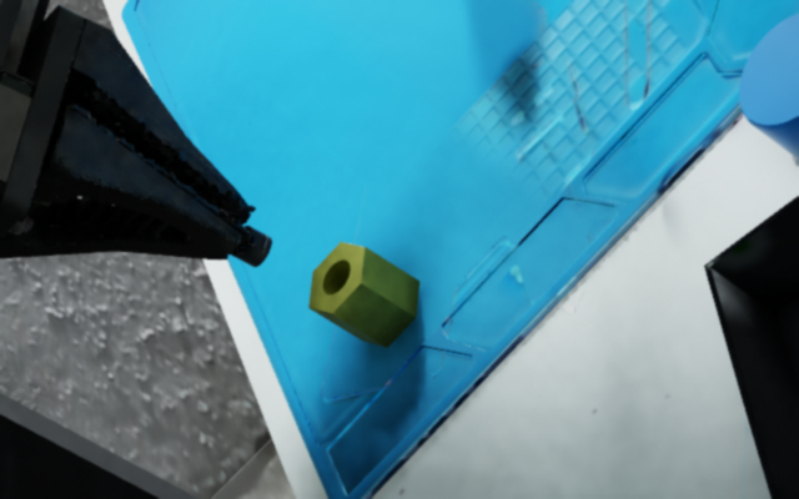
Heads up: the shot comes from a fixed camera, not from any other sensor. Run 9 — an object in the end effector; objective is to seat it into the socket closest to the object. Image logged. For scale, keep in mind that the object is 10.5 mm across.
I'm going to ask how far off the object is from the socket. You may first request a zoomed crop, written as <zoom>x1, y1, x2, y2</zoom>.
<zoom>240, 190, 400, 350</zoom>
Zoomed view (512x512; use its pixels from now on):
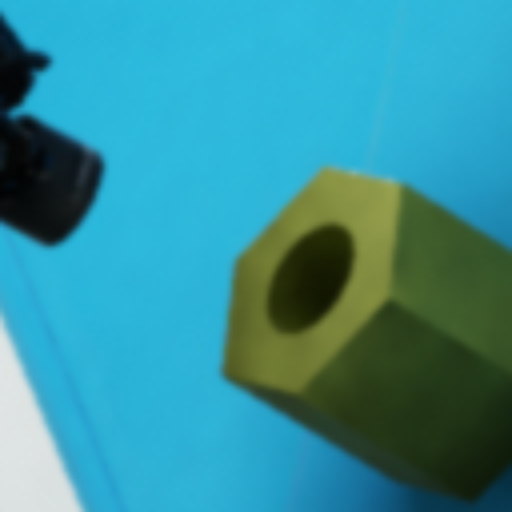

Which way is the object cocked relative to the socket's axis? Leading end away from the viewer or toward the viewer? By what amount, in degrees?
toward, 10°
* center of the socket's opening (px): [310, 279]
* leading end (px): [71, 198]
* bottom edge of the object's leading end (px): [45, 246]
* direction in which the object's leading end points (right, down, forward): [0.80, 0.44, 0.42]
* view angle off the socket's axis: 56°
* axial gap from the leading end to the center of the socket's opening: 27.9 mm
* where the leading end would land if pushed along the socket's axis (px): [277, 324]
